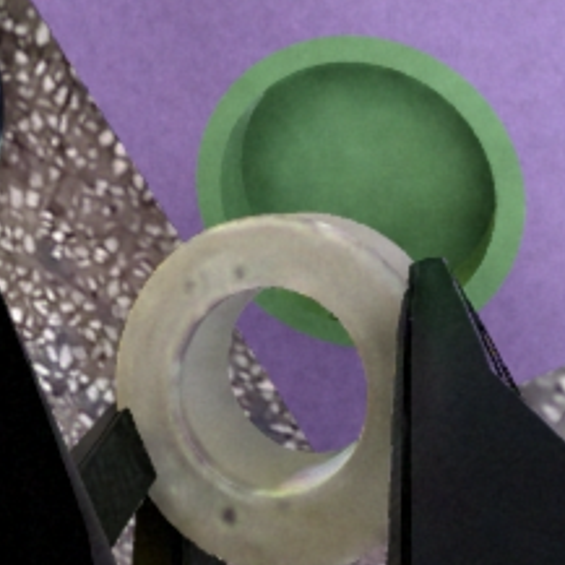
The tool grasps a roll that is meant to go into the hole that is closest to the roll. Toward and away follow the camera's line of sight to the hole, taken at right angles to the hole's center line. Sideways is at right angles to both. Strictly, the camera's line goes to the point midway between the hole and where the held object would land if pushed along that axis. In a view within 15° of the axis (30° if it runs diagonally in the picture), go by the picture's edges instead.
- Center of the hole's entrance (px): (351, 196)
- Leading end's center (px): (308, 362)
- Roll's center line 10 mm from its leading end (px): (287, 376)
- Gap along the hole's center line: 19.3 mm
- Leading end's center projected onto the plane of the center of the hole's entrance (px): (337, 297)
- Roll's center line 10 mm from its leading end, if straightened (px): (289, 404)
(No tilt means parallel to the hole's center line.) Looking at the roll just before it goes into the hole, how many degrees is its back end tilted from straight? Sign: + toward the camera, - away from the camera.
+18.0°
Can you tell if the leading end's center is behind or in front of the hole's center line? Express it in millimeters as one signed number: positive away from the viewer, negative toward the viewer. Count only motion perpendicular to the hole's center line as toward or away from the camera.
17.1
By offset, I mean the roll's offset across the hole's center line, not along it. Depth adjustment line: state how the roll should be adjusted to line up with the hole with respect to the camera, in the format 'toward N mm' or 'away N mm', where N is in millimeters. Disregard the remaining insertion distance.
toward 17.1 mm
